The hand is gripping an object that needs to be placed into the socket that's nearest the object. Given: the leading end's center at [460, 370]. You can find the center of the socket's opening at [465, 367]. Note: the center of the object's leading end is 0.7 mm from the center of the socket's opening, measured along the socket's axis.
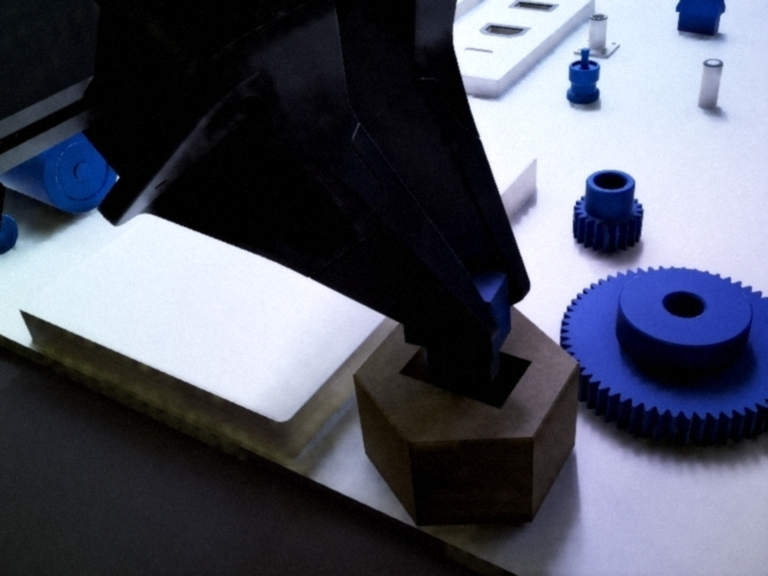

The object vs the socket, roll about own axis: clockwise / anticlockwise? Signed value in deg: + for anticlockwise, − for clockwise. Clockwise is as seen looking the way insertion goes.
6
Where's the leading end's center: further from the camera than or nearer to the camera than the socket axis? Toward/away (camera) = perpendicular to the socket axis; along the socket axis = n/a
Nearer
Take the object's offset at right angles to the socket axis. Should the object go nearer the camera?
No
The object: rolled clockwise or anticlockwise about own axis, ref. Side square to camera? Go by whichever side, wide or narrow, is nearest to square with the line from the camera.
Clockwise
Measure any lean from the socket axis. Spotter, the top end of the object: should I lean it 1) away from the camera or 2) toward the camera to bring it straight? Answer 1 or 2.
2
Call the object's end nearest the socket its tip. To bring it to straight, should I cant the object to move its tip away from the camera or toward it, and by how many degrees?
Tip away from the camera, 2°
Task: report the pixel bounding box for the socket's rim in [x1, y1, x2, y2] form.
[398, 330, 532, 409]
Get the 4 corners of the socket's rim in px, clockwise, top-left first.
[434, 330], [532, 361], [500, 409], [398, 373]
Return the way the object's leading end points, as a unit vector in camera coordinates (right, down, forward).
[0.11, 0.82, 0.56]
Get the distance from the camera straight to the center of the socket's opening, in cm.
19.7 cm
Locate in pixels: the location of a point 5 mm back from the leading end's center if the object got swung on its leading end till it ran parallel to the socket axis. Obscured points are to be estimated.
[459, 354]
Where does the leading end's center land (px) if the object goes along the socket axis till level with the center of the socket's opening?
[460, 373]
